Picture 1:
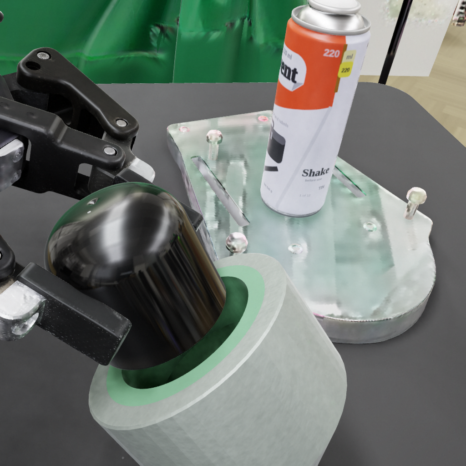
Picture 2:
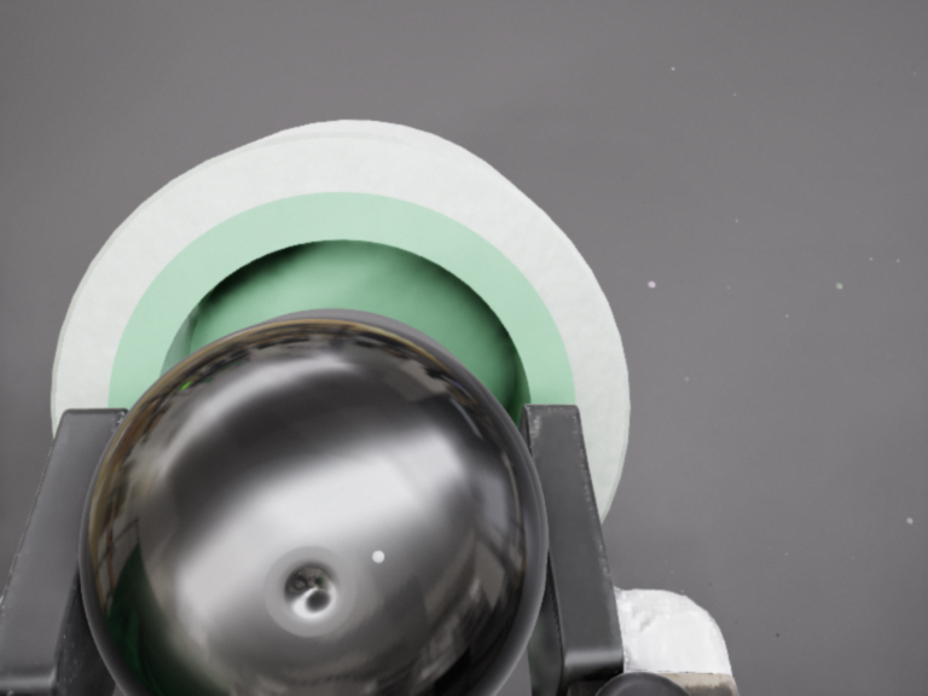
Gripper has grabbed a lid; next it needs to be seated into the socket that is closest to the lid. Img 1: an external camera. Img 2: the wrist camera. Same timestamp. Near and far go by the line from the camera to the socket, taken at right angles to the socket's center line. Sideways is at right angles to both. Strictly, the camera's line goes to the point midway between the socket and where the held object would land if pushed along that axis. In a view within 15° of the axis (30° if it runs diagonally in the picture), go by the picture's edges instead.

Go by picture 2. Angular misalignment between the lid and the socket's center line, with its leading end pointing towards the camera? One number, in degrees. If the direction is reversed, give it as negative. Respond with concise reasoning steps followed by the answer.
If it were straight, the lid would be seen about 23° from end-on
It's seen about 11° from end-on
Its tail end leans 23 - 11 = 12° towards the camera, so its leading end points away from the camera
Final answer: -12

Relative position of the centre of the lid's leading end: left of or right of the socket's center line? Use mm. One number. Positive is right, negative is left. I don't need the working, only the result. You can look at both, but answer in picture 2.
-0.4

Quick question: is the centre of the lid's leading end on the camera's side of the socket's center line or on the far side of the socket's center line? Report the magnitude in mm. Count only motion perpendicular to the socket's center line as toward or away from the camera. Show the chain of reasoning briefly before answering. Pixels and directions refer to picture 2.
Picture 2: leading end at [332, 488], socket at [345, 425]
Picture 1: leading end at [162, 314], socket at [183, 327]
Let g be the gap along the axis, d the offset away from picture 2's camera, and s the offset to the right in picture 2
s ≈ -0.4 mm
In picture 2 it looks 9.4 mm out along the axis: 0.33 g + 0.94 d = 9.4
In picture 1 it looks 8.9 mm out along the axis: 0.9 g + 0.39 d - 0.22 s = 8.9
Solving: g = 6.4 mm, d = 7.7 mm
Final answer: far side, 7.7 mm
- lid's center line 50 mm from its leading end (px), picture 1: [98, 209]
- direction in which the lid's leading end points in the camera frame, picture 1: [0.36, 0.79, 0.49]
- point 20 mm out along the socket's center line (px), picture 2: [337, 475]
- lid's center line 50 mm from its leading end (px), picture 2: [312, 582]
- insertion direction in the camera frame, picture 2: [-0.06, -0.25, 0.97]
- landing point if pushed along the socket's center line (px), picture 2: [335, 471]
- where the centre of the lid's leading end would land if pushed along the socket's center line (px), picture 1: [172, 326]

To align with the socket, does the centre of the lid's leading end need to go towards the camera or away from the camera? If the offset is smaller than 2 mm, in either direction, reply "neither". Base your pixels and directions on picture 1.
towards

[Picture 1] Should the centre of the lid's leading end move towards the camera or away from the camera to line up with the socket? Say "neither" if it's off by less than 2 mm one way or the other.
towards
